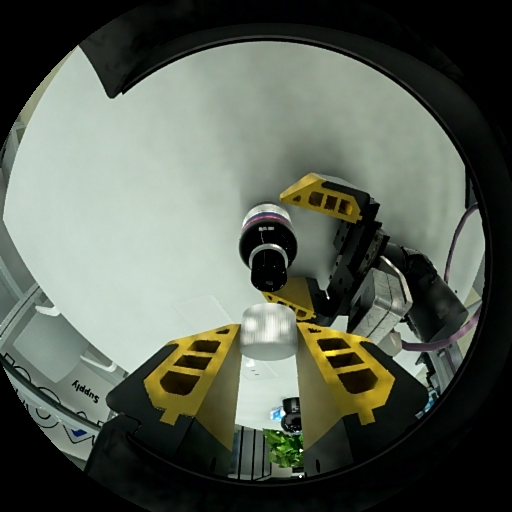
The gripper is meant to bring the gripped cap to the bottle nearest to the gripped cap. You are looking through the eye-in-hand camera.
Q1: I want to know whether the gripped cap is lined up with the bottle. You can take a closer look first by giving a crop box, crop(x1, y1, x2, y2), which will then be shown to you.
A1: crop(200, 210, 350, 360)
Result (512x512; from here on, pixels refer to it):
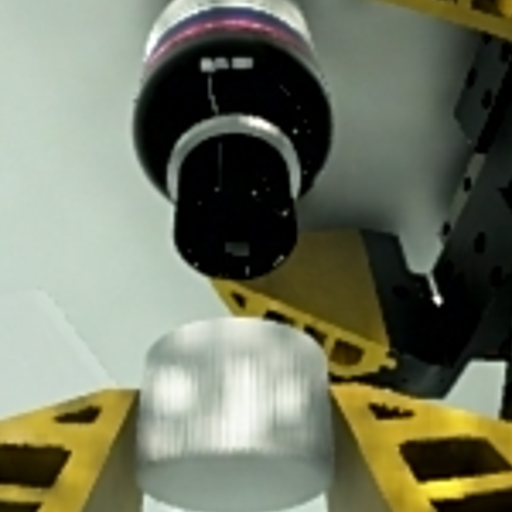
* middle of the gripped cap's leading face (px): (235, 368)
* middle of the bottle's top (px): (235, 236)
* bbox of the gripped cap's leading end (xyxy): [144, 316, 326, 408]
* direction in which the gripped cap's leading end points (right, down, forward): [0.05, -0.66, 0.75]
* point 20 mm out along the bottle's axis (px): (236, 314)
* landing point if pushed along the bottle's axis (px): (233, 238)
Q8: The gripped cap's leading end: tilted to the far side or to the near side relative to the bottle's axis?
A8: near side
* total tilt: 8.5°
